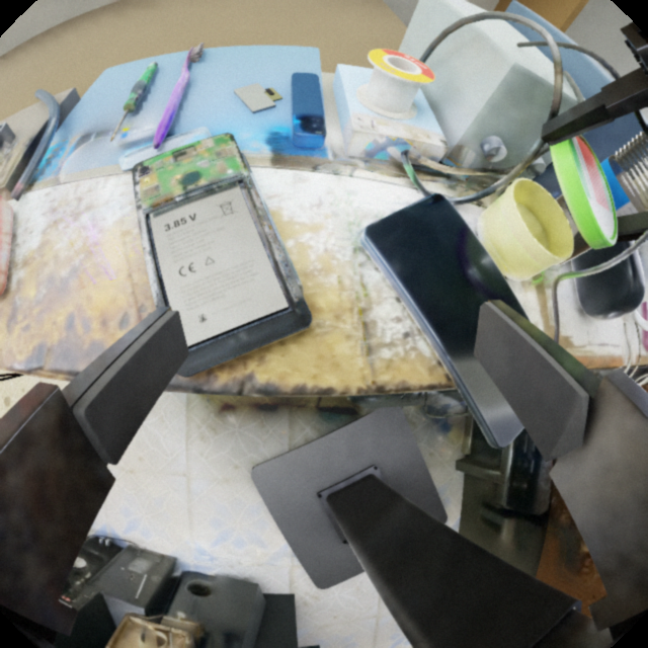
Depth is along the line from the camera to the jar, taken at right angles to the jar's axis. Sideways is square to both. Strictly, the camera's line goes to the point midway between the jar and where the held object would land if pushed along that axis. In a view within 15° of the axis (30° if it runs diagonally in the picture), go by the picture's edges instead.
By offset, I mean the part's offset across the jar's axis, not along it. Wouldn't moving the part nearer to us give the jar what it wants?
No
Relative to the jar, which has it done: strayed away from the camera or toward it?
toward
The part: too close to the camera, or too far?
Too close
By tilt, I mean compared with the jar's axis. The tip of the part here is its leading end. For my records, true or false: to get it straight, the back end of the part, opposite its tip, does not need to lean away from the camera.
True
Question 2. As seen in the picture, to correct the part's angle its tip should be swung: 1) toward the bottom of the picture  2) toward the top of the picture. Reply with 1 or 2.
1
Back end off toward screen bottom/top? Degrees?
Toward screen bottom, 15.8°
